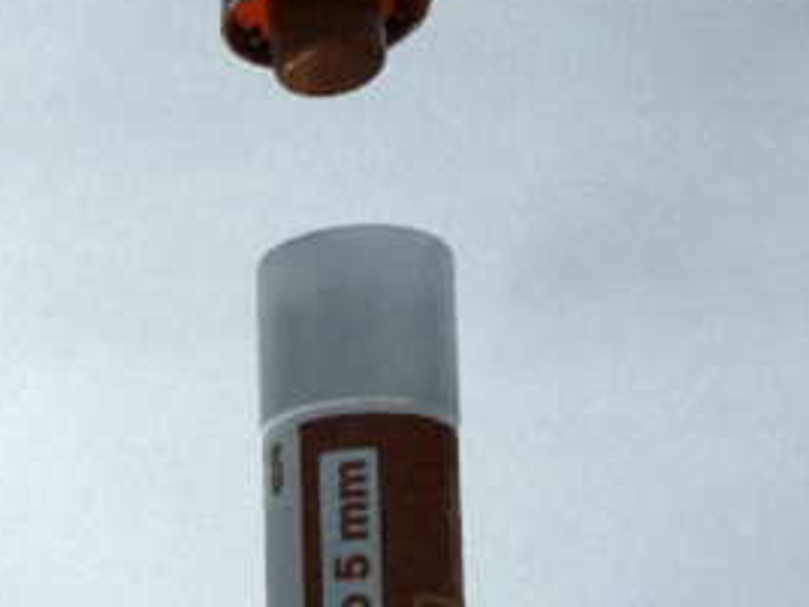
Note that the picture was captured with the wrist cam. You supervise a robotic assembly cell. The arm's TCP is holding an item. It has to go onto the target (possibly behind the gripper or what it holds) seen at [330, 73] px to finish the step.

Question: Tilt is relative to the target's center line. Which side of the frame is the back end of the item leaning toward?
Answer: Left

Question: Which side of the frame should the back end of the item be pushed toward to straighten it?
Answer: Right

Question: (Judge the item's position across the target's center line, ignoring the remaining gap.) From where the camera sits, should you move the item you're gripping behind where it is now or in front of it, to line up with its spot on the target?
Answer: In front

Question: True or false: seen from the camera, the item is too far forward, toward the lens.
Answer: False
